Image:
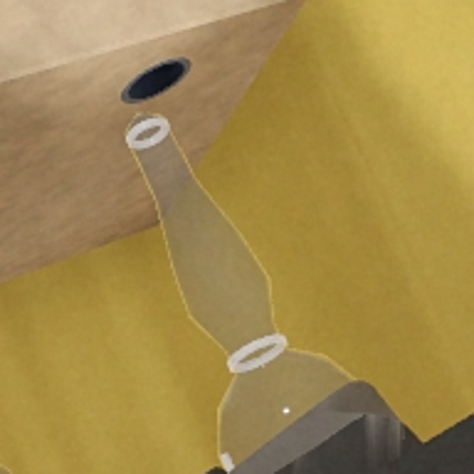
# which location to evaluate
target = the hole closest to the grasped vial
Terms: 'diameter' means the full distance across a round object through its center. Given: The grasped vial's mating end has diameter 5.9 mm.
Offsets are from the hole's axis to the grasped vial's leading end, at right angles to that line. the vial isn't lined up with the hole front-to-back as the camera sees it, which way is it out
back, away from the camera

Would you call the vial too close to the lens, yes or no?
No

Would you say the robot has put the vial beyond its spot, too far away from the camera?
Yes

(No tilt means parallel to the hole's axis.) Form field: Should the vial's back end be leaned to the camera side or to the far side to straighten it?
The back end should be leaned 8° to the far side.

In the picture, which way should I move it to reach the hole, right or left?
right

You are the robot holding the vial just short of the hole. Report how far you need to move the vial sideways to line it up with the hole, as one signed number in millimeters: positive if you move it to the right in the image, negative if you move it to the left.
+3.6 mm

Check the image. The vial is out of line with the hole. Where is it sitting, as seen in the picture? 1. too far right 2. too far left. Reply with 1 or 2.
2

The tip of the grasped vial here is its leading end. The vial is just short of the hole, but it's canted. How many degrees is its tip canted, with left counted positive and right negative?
-2°
